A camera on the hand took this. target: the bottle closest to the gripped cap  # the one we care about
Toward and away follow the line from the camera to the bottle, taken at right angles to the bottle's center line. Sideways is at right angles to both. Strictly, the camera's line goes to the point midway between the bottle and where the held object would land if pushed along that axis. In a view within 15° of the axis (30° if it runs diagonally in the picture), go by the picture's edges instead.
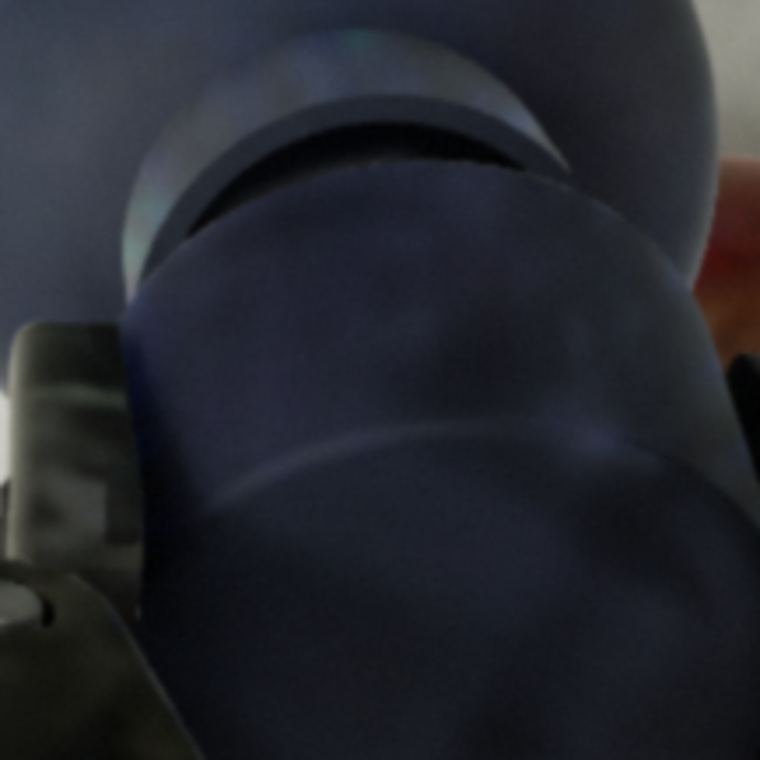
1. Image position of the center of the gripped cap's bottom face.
[397, 412]

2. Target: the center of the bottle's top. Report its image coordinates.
[376, 333]

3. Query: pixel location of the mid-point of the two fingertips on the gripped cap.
[399, 458]

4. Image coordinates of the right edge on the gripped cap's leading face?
[708, 327]

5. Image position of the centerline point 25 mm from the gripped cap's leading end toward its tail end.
[438, 669]

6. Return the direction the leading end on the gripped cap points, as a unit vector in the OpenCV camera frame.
[0.04, -0.63, 0.78]

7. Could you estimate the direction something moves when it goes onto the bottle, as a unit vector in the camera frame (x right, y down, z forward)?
[0.03, -0.36, 0.93]

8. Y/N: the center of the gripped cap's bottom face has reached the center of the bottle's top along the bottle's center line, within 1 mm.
No

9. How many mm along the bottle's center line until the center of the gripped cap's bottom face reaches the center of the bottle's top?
15 mm

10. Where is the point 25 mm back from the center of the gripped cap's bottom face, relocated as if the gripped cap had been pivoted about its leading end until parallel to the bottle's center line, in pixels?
[452, 563]

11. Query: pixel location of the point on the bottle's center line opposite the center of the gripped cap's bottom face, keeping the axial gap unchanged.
[403, 408]

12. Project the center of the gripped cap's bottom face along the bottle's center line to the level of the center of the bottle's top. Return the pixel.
[370, 337]

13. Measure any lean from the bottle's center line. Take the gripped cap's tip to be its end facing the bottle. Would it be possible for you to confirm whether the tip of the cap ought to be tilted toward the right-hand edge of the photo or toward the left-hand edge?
It ought to be tilted toward the left-hand edge.

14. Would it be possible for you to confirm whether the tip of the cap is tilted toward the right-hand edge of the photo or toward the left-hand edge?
It is tilted toward the right-hand edge.

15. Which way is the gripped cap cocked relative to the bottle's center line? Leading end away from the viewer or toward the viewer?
Toward

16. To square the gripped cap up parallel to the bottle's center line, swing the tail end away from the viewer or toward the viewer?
Toward

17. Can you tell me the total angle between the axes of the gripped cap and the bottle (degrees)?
18°
